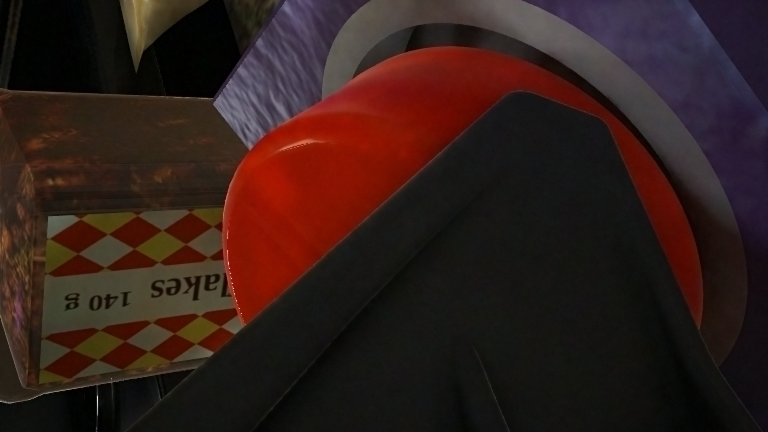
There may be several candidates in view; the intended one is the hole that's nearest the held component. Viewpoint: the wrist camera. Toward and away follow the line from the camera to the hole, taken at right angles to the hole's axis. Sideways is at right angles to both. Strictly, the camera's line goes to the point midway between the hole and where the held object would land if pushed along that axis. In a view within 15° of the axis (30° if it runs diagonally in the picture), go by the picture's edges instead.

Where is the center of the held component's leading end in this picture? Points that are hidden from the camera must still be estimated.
[482, 252]
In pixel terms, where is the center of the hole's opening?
[498, 215]
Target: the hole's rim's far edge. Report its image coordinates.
[428, 287]
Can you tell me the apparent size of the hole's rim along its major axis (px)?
428
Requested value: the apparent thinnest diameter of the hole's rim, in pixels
260
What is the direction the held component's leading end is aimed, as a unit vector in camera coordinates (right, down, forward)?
[0.57, -0.46, 0.68]
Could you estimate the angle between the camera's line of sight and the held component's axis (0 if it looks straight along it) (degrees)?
43
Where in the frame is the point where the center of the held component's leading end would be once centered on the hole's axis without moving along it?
[469, 244]
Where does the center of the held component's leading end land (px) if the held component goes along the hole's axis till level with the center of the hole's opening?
[512, 223]
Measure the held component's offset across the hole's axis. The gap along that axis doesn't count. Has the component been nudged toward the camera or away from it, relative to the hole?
Toward it
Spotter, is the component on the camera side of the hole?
Yes
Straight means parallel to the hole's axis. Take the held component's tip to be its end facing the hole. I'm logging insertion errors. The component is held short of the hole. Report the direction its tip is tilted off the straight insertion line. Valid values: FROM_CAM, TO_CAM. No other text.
FROM_CAM
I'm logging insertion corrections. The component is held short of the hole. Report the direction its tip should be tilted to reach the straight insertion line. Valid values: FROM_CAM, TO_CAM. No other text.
TO_CAM
